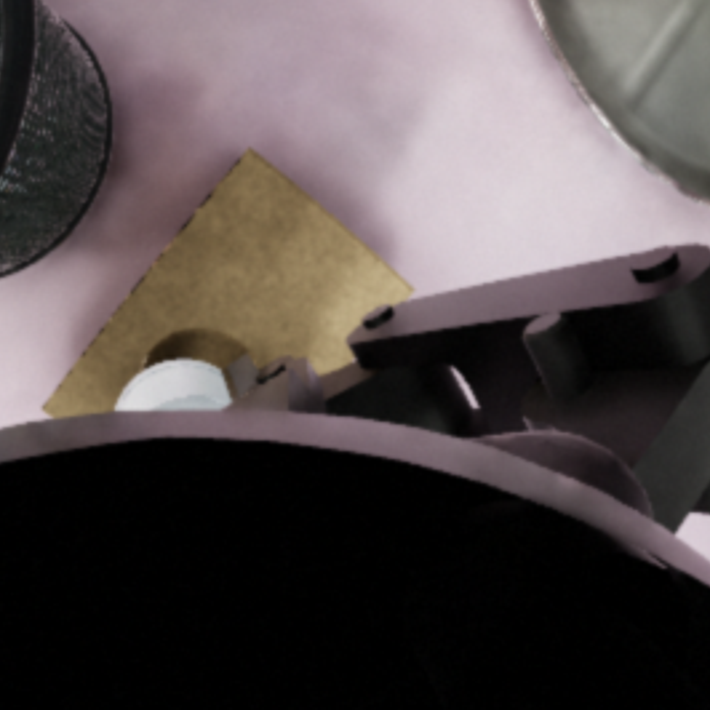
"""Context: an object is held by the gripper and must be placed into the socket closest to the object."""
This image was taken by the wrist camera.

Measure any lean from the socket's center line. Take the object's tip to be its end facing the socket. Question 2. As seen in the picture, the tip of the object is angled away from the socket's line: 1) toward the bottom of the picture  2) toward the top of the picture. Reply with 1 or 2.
2
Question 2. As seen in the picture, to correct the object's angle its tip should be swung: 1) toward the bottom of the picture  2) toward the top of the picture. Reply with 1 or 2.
1
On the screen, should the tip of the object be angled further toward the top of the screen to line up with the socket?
No
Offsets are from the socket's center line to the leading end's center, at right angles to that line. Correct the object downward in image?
No
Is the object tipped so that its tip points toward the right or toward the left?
Its tip points toward the left.
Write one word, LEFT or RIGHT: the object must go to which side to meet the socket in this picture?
RIGHT
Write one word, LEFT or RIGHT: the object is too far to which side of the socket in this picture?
LEFT
